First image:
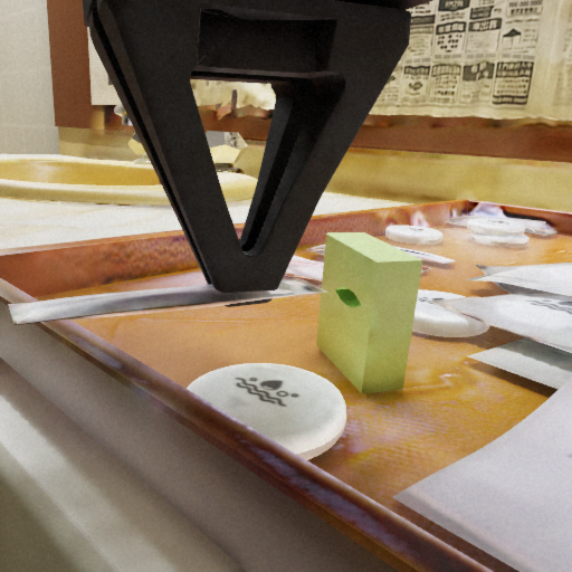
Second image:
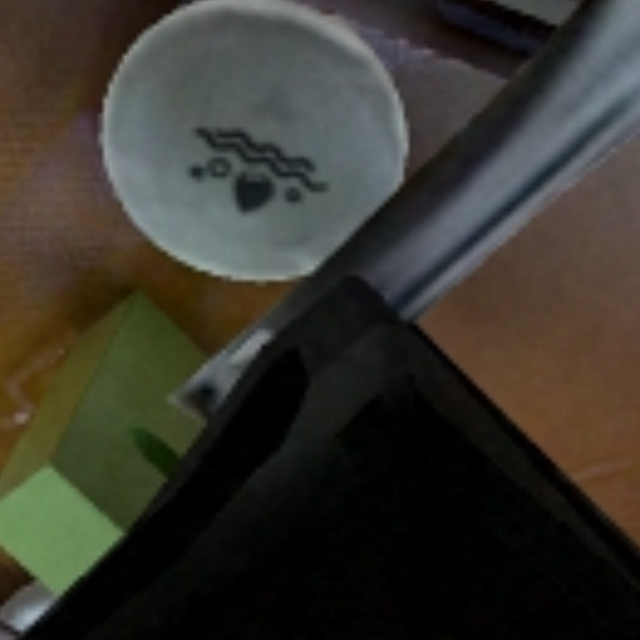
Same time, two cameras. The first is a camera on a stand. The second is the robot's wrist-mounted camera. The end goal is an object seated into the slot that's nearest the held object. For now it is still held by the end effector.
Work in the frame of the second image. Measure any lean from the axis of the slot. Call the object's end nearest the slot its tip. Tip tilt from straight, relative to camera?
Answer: 2° away from the camera.

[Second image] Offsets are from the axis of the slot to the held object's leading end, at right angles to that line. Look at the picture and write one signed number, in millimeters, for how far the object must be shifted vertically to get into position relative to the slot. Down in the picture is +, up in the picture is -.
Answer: -0.8 mm

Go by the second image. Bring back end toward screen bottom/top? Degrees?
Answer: Toward screen bottom, 6°

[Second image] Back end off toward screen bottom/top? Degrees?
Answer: Toward screen top, 6°

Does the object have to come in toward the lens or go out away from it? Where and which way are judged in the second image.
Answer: out

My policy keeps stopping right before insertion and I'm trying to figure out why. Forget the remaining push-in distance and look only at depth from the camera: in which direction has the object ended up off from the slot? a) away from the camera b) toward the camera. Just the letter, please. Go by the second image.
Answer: b
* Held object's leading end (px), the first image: (314, 284)
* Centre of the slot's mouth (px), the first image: (347, 296)
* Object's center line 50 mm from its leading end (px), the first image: (144, 301)
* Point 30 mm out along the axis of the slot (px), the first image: (255, 302)
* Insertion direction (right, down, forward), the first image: [0.94, -0.05, 0.34]
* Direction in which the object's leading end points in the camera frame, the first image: [0.90, -0.09, 0.44]
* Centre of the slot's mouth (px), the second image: (168, 462)
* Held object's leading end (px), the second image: (216, 435)
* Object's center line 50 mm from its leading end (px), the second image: (490, 182)
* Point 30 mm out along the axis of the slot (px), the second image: (328, 347)
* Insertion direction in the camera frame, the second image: [-0.73, 0.61, 0.33]
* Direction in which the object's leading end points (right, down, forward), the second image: [-0.65, 0.68, 0.34]
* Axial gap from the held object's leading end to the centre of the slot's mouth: 12.2 mm
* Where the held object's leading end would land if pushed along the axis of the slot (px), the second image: (152, 481)
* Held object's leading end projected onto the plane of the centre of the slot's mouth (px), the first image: (351, 282)

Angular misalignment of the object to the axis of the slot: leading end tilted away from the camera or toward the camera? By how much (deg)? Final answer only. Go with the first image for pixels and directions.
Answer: Away, 6 degrees
